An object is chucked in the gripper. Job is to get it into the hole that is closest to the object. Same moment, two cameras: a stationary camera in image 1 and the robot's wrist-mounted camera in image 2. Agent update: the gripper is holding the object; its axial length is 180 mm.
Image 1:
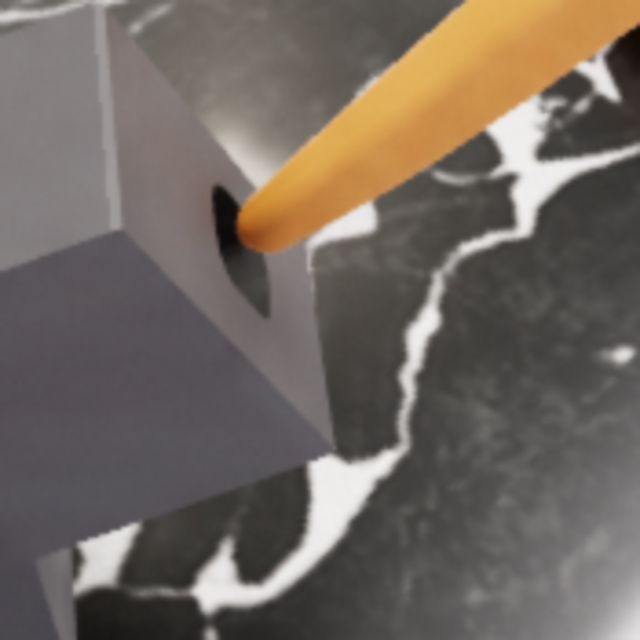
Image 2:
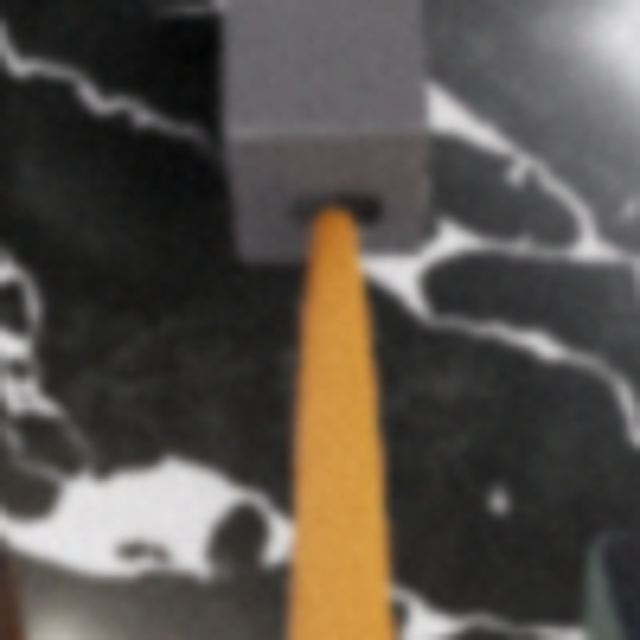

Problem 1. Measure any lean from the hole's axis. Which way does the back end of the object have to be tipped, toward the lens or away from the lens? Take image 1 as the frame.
Away from the lens
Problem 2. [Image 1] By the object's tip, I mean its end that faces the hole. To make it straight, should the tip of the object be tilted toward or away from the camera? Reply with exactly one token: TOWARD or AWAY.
TOWARD
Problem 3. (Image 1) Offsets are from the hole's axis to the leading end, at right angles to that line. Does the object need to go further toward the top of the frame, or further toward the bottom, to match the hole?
Further toward the bottom
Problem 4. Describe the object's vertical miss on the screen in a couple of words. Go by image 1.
Too far up
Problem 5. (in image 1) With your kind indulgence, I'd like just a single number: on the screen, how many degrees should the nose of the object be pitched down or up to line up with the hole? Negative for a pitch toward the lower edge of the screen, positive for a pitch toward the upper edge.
+15°
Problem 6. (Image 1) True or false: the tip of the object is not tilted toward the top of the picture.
True
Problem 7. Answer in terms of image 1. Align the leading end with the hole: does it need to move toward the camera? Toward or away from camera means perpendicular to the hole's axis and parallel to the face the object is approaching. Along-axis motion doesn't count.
No
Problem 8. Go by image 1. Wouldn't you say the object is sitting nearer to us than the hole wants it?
Yes
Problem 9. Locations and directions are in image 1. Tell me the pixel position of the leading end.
(246, 239)
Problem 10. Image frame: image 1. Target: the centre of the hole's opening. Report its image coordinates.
(243, 251)
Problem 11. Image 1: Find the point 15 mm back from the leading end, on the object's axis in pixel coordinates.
(390, 128)
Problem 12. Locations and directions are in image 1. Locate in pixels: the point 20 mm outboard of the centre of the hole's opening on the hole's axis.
(500, 159)
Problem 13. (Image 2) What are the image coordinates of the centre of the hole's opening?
(336, 211)
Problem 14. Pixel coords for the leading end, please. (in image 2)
(333, 214)
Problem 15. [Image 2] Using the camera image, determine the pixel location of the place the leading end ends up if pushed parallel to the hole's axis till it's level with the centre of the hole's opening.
(333, 206)
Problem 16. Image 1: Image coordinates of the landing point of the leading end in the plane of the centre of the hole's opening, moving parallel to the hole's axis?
(233, 244)
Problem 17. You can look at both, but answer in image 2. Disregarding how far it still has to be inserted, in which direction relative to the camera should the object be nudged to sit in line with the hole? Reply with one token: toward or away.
away
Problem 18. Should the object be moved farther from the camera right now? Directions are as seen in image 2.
Yes
